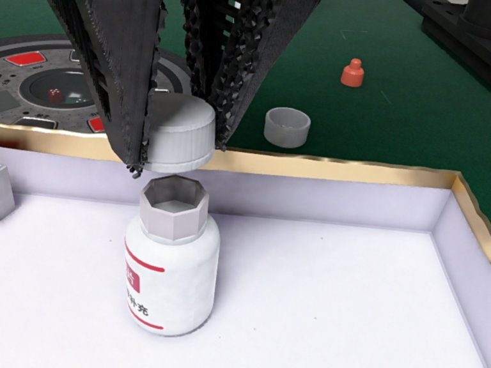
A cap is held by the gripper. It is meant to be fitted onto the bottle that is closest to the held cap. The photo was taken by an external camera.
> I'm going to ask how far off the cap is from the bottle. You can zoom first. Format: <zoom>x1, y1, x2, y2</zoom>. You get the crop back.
<zoom>70, 50, 240, 220</zoom>
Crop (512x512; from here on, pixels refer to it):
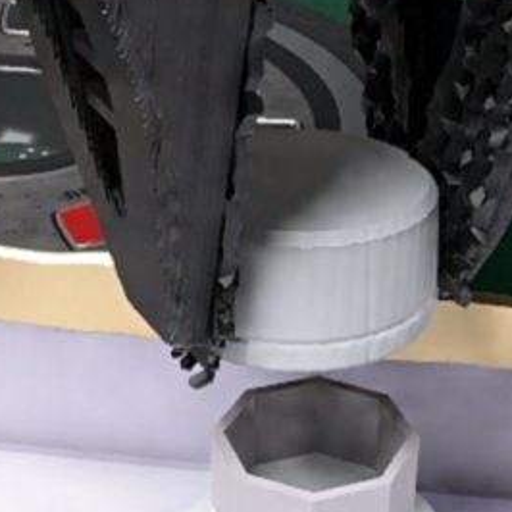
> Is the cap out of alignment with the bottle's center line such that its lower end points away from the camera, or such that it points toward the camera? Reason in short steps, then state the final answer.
Lower end at [301, 305]
10 mm back along its center line: [300, 222]
If it were straight, that would be at [303, 225]
The difference has a component of 3.6 px away from the camera
At about 4.61 px/mm, that's 3.6 / 4.61 = 0.8 mm
Its tail end leans asin(0.8 / 10) = 5° that way, so its lower end points toward the camera
Answer: Toward
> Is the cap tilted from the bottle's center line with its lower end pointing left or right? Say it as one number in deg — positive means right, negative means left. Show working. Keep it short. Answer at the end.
Lower end at [301, 305]
10 mm back along its center line: [300, 222]
If it were straight, that would be at [303, 225]
The difference has a component of 2.9 px left
At about 9.48 px/mm, that's 2.9 / 9.48 = 0.3 mm
Its tail end leans asin(0.3 / 10) = 2° that way, so its lower end points right
Answer: 2
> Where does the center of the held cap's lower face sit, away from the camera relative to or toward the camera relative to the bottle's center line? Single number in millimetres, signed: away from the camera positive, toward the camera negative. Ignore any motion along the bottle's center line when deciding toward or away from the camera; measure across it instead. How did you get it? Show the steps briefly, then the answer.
Lower end at [301, 305], bottle at [315, 434]
Gap along the axis ≈ 18.9 mm
Pushed straight on, it lands at [297, 441]
Its miss has a component of 6.7 px toward the camera
Scale that way ≈ 5.14 px/mm
Offset = 6.7 / 5.14 = 1.3 mm
Answer: -1.3
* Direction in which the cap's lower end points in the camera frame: [-0.07, 0.85, 0.52]
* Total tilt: 5 degrees
